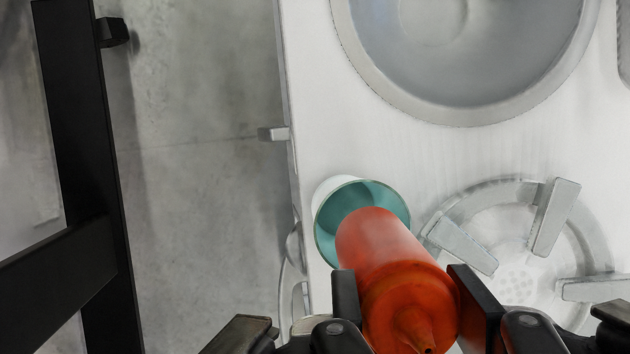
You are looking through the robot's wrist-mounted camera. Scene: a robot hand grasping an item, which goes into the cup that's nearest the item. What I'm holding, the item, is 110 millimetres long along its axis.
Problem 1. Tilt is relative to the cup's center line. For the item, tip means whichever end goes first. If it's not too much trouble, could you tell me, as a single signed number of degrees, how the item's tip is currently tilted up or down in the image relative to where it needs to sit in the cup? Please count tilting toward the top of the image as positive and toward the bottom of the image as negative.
+2°

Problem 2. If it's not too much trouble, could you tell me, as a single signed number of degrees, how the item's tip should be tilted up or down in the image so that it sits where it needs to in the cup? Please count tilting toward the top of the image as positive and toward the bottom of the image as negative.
-2°

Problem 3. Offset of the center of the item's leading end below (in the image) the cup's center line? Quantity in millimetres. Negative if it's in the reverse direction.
6

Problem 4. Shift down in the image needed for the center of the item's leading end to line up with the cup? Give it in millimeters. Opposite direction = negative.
-6

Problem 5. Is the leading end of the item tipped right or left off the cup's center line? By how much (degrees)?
3° right

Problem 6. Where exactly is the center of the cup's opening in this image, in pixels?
[363, 229]

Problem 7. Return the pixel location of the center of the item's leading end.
[370, 240]

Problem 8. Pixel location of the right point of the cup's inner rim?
[410, 228]

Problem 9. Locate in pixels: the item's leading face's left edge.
[334, 241]

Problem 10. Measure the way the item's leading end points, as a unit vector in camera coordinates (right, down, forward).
[-0.03, -0.15, 0.99]

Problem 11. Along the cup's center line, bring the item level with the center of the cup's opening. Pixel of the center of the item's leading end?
[370, 240]
